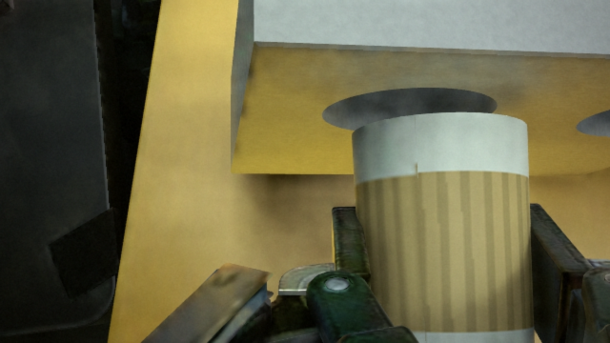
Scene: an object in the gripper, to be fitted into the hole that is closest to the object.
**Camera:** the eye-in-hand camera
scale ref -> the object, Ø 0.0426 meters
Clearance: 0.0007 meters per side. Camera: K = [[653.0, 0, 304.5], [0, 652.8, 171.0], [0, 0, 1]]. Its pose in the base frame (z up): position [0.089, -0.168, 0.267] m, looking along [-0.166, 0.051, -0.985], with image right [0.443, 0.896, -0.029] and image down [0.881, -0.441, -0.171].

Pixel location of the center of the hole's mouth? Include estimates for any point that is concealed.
[407, 113]
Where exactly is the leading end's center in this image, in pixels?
[437, 132]
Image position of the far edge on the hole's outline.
[410, 132]
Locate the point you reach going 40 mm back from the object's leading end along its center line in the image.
[444, 295]
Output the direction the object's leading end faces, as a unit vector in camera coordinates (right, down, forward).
[-0.01, -0.99, 0.15]
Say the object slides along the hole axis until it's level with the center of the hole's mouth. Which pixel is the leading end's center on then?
[435, 109]
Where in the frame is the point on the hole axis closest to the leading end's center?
[408, 136]
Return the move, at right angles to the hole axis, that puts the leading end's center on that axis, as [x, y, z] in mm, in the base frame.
[-2.8, -6.0, -3.0]
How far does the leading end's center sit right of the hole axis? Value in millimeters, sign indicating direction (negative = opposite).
7.1
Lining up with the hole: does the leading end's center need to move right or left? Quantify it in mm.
left, 7.1 mm
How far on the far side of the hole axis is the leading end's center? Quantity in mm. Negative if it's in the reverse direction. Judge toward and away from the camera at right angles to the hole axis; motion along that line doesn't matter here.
-1.9
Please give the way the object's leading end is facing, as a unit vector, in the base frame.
[-0.90, 0.43, 0.02]
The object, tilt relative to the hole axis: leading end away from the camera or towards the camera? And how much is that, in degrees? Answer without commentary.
towards, 1°
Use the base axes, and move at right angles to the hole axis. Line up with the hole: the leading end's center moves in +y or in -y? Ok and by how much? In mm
-y, 6.0 mm
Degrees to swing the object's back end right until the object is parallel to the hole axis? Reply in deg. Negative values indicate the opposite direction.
0
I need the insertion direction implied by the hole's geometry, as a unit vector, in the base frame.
[-0.90, 0.43, 0.00]
